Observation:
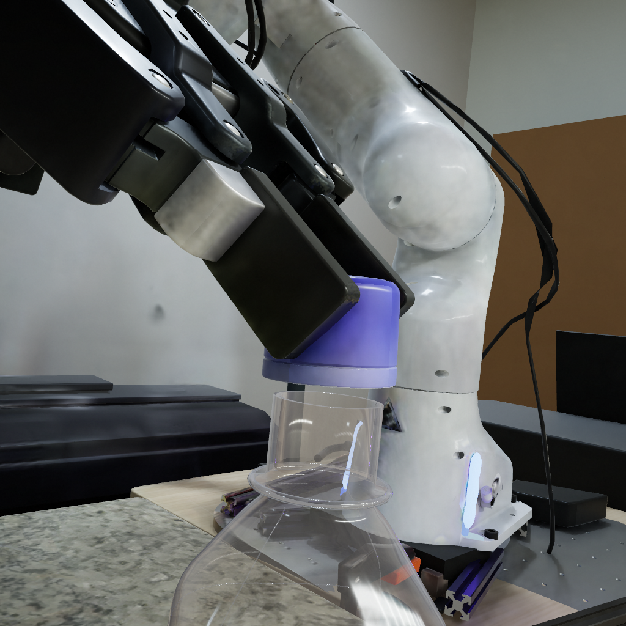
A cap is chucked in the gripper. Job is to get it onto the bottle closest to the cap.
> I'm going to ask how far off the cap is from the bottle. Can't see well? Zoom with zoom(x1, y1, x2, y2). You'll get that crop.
zoom(220, 280, 410, 470)
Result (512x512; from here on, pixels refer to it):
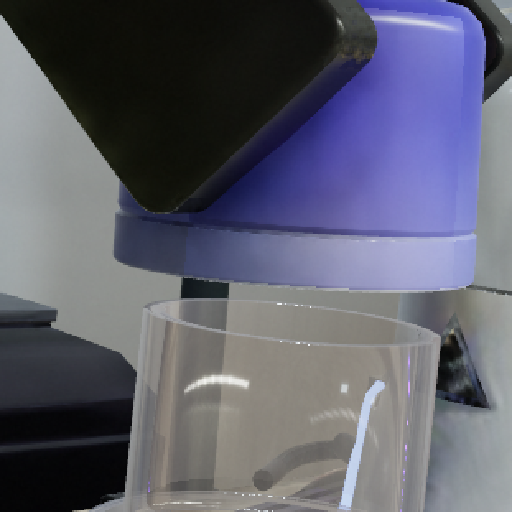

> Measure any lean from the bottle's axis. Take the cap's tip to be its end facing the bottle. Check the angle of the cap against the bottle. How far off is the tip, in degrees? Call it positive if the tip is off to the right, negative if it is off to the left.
+2°

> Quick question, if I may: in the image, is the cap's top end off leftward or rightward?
It is off 2° leftward.

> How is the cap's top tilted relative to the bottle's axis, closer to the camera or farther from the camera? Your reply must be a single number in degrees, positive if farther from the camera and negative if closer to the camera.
1

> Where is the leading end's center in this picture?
(292,269)

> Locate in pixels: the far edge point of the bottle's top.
(293,302)

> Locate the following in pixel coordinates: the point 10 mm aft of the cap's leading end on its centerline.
(300,152)

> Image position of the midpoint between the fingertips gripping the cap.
(361,135)

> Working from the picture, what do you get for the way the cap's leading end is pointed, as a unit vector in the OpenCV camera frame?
[-0.07, 1.00, -0.01]

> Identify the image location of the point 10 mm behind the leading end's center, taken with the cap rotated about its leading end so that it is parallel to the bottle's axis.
(304,152)

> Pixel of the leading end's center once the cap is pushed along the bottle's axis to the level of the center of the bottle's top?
(287,319)
